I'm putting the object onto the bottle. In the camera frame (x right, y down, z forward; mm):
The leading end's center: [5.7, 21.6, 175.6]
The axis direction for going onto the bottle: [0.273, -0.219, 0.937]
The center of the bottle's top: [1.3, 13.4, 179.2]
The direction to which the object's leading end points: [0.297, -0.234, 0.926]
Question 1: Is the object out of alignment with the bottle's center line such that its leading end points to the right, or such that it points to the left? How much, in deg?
1 degree right

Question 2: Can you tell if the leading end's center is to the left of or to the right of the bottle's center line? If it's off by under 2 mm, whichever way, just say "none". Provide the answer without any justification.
right

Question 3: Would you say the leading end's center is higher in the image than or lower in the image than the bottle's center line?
lower

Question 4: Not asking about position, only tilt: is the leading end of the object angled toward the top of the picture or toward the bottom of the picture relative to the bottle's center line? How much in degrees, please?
1 degree up
